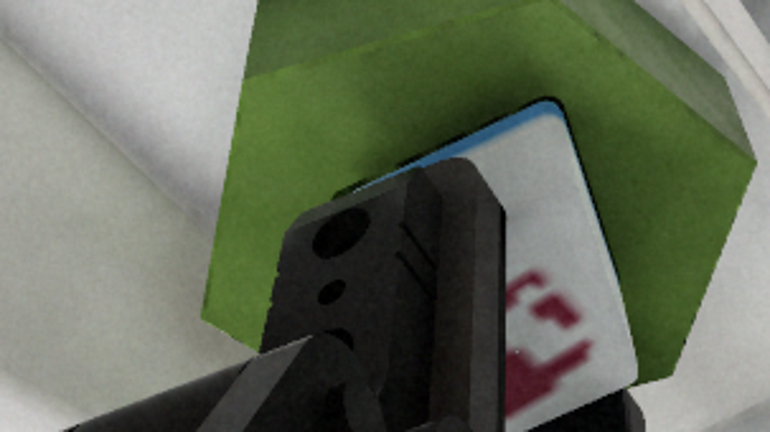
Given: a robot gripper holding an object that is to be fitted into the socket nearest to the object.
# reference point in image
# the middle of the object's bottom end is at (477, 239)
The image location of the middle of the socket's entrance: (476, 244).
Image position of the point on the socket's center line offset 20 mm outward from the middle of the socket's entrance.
(484, 359)

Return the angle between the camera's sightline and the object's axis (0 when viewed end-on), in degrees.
39°

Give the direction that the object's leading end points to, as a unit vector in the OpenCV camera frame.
[-0.11, -0.48, 0.87]

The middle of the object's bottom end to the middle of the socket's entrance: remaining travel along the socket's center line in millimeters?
1.4 mm

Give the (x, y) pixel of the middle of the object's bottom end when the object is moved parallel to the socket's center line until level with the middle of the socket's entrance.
(477, 231)

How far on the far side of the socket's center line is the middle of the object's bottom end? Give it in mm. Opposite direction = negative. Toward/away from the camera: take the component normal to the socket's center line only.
-2.0

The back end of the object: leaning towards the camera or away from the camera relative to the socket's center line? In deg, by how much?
Towards, 1°

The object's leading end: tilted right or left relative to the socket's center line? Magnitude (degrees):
Left, 1°

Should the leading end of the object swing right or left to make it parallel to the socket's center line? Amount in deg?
Right, 1°
